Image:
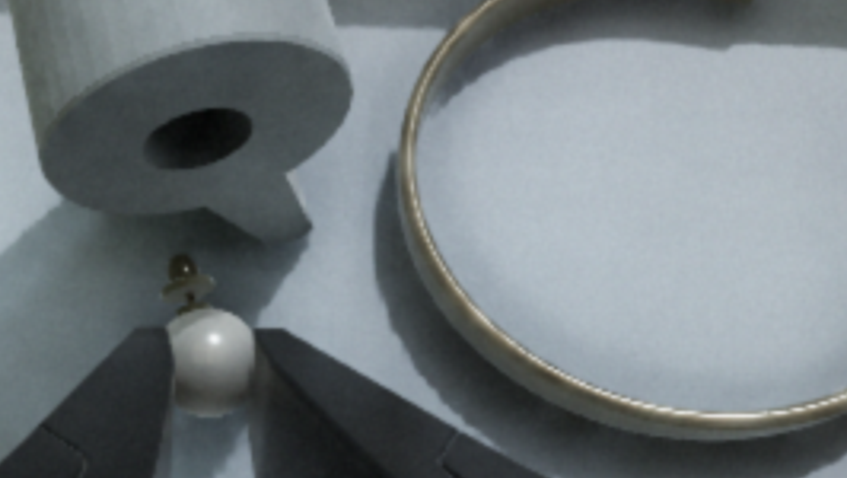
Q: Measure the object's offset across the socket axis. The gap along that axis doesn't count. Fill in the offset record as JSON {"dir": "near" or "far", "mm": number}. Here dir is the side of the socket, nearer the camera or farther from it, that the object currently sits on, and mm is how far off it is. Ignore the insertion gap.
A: {"dir": "far", "mm": 14.8}
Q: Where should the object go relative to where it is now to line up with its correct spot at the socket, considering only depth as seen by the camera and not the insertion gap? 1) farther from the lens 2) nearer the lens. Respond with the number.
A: 2
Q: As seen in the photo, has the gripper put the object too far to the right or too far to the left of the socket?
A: It has put it too far to the left.
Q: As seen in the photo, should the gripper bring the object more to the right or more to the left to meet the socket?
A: It should bring it more to the right.
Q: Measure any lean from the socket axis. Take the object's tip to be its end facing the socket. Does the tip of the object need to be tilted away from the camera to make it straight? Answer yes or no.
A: yes
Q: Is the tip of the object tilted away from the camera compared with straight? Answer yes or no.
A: no
